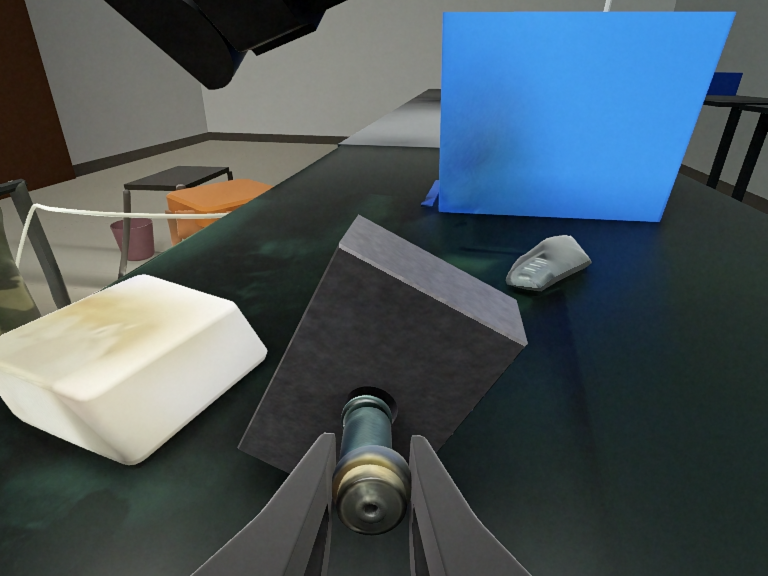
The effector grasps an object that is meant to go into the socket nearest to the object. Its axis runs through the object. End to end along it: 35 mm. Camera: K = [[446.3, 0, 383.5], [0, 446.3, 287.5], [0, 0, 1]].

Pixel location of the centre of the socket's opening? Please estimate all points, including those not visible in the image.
(371, 408)
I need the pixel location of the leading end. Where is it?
(366, 417)
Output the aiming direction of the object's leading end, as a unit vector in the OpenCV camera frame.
[-0.01, -0.28, 0.96]
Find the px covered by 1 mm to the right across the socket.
3.4
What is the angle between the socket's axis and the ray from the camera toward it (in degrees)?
42
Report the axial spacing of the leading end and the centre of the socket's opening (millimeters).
6.6
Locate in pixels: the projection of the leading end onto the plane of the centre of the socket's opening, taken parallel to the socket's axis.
(370, 401)
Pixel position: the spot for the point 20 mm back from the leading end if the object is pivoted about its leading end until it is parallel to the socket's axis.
(351, 474)
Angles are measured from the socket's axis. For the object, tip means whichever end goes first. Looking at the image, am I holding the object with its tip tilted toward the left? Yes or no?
Yes
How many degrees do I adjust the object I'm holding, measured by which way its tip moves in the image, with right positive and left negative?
7°
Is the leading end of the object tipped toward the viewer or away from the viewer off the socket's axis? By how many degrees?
12° away
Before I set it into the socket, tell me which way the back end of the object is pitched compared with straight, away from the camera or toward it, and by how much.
Toward the camera by 12°
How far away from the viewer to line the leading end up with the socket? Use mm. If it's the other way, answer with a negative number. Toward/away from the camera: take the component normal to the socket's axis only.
2.4
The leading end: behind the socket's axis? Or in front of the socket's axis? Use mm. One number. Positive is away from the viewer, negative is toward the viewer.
-2.4
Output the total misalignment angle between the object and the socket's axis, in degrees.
13
